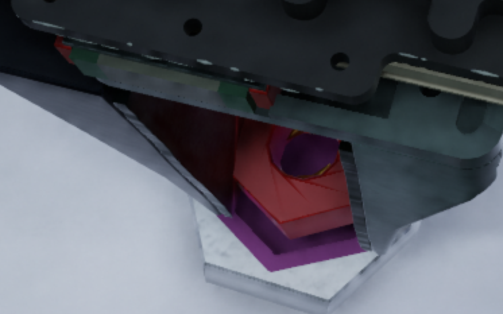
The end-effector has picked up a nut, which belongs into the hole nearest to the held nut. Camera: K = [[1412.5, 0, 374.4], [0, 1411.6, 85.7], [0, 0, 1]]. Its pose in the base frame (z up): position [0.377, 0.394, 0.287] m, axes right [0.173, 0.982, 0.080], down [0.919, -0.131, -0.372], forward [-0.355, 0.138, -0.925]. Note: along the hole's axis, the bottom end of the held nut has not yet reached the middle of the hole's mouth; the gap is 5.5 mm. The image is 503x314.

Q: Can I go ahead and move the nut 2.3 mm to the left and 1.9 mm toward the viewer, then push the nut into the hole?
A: No. Swing the nut's tail end 10° to the right and 4° away from the viewer, pivoting on its bottom. Then make that move, and push it straight in.
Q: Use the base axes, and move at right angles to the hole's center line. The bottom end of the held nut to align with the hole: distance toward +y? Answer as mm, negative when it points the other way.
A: -2.7
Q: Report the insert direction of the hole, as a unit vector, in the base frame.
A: [0.00, 0.00, -1.00]
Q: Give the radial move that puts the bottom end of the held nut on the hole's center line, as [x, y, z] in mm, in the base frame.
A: [1.2, -2.7, 0.0]
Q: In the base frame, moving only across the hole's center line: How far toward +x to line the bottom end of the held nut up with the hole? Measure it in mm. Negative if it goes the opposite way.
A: 1.2
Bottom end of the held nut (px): (313, 163)
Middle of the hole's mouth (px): (300, 179)
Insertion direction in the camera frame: [-0.08, 0.37, 0.92]
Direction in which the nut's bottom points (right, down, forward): [0.09, 0.32, 0.94]
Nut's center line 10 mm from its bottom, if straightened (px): (316, 146)
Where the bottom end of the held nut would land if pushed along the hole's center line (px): (312, 171)
